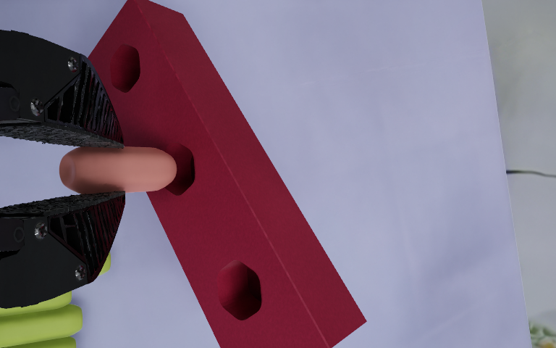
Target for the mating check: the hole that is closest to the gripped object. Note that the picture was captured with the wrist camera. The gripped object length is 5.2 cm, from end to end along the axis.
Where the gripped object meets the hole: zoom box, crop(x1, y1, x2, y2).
crop(10, 90, 190, 270)
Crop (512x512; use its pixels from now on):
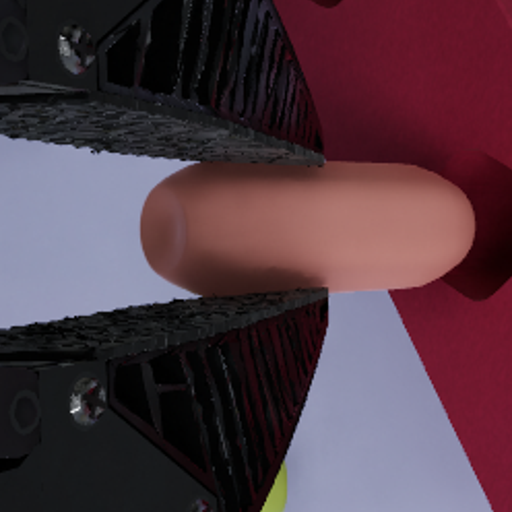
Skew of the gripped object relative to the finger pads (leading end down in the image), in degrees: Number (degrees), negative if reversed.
0
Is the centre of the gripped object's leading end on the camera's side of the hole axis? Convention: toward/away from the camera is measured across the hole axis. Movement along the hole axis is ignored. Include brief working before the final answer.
Leading end at (450, 225), hole at (473, 224)
Gap along the axis ≈ 1.8 mm
Pushed straight in, it lands at (458, 225)
Its miss has a component of 15.7 px away from the camera
Scale that way ≈ 4.04 px/mm
Offset = 15.7 / 4.04 = 3.9 mm
Final answer: no
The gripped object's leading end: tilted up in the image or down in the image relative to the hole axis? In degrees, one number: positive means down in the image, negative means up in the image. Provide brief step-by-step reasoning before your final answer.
Leading end at (450, 225)
50 mm back along its center line: (178, 229)
If it were straight, that would be at (182, 225)
The difference has a component of 4.0 px down in the image
At about 7.07 px/mm, that's 4.0 / 7.07 = 0.6 mm
Its rear end leans asin(0.6 / 50) = 1° that way, so its leading end points up in the image
Final answer: -1
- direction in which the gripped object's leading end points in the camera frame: [0.57, -0.02, 0.82]
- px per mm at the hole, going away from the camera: 4.1
